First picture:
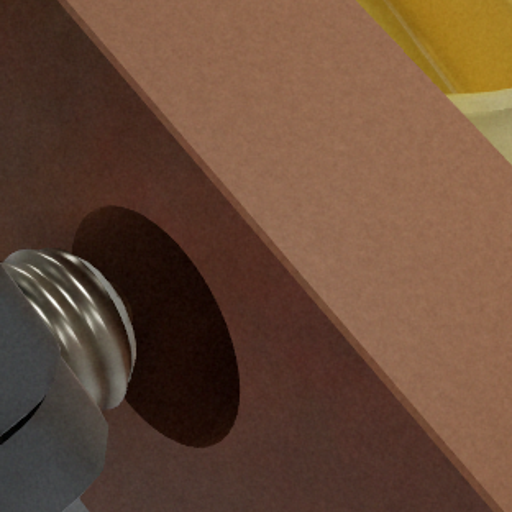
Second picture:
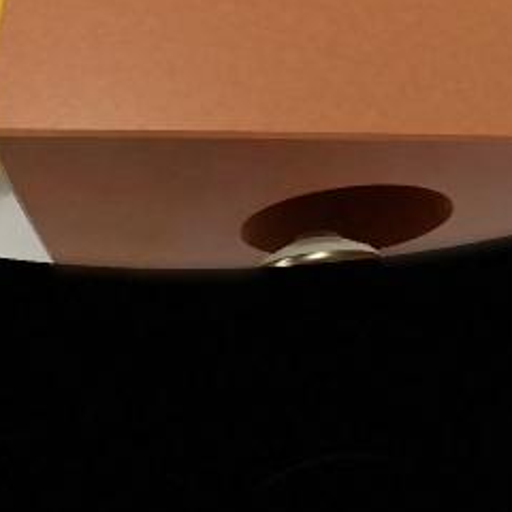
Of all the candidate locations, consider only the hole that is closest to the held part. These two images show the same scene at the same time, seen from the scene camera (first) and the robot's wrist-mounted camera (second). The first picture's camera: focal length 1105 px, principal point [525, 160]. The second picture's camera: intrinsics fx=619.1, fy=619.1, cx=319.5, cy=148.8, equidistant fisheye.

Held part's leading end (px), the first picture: [120, 301]
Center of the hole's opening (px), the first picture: [151, 329]
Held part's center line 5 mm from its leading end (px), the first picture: [89, 318]
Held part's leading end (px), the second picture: [316, 233]
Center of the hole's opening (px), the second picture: [347, 226]
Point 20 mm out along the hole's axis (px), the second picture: [362, 341]
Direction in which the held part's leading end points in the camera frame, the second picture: [-0.11, -0.92, 0.38]
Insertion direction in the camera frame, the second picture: [-0.11, -0.90, 0.43]
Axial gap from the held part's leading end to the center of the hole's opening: 1.1 mm
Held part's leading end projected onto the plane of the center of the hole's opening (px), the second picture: [315, 226]
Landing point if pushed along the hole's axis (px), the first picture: [127, 298]

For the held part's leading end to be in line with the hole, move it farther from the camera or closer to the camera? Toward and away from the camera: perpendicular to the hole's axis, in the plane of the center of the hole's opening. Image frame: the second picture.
Farther

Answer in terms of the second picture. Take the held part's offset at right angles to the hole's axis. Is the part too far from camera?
No

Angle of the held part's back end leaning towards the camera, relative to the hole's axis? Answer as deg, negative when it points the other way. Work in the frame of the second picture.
-2.8

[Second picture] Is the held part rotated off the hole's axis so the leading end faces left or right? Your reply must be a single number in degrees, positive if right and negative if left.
-0.4

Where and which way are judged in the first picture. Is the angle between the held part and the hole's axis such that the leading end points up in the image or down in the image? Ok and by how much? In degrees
Up, 2.1°

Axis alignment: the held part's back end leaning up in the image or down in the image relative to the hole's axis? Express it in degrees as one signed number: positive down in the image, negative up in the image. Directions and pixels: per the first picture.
2.1
